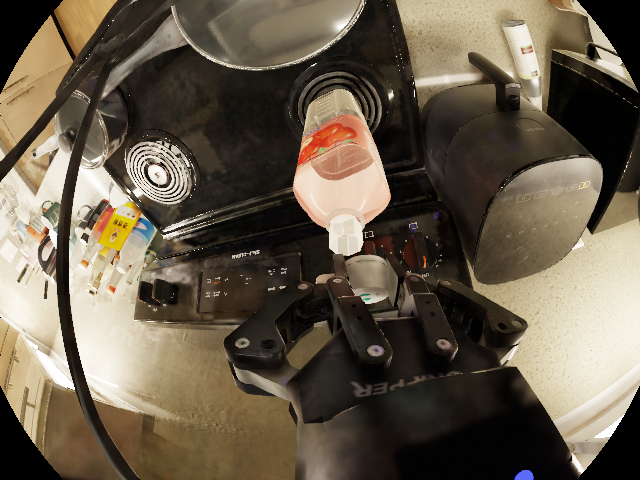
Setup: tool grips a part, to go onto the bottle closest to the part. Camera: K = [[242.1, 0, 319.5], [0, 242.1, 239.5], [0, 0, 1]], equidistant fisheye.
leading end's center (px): (364, 266)
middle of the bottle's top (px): (345, 245)
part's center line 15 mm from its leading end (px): (366, 285)
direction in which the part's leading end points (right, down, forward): [0.00, -0.82, 0.58]
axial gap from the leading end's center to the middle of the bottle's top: 20 mm
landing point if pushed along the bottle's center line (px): (361, 243)
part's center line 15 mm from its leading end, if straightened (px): (366, 284)
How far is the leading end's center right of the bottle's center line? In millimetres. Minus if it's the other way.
12
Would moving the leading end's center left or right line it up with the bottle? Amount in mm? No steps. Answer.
12 mm left
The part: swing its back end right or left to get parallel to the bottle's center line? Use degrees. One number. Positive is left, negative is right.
0.7
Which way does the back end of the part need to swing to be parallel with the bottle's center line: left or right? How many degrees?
0.7° left
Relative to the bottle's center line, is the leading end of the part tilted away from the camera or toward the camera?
toward
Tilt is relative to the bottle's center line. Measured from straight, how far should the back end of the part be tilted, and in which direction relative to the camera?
5.6°, toward the camera
